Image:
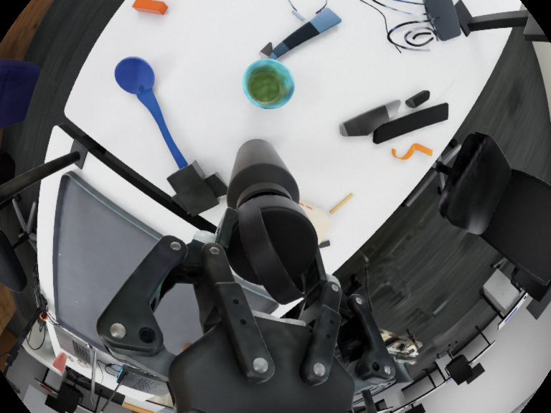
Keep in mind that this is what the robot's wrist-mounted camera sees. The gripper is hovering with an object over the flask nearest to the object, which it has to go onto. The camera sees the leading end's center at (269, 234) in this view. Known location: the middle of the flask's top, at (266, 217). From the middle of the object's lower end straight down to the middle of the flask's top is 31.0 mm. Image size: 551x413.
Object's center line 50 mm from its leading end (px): (278, 279)
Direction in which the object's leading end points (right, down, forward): [-0.12, -0.37, 0.92]
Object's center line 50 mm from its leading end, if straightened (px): (278, 283)
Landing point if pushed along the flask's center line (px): (265, 214)

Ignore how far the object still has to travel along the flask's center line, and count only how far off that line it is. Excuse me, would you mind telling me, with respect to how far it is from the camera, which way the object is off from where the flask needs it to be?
Too near the camera

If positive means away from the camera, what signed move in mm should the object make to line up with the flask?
+2.6 mm

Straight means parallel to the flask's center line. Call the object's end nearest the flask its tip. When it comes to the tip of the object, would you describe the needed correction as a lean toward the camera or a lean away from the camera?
Toward
